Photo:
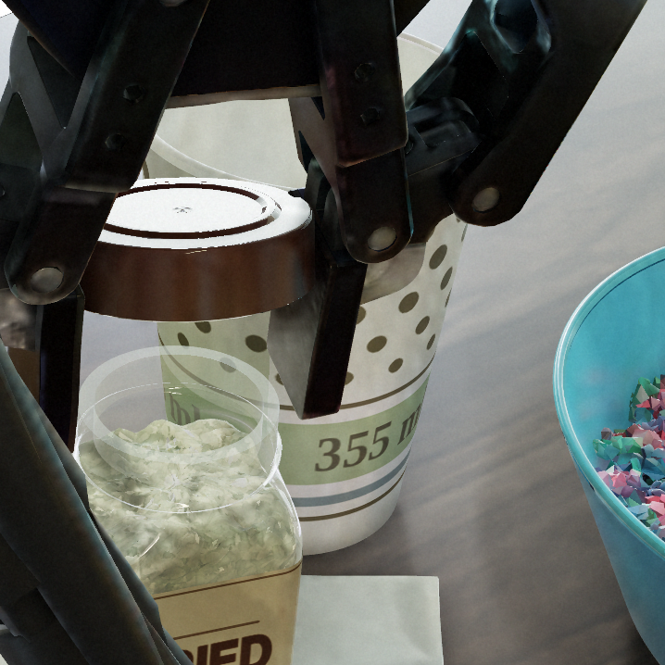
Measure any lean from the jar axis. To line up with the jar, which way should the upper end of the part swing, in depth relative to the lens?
Toward the lens

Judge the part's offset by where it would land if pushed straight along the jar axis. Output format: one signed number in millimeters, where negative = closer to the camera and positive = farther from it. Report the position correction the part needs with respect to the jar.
20

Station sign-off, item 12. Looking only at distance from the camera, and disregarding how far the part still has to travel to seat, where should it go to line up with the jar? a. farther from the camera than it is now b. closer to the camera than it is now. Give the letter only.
a

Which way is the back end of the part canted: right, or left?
It's canted left.

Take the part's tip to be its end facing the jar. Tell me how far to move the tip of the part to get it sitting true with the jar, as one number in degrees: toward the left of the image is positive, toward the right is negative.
4°
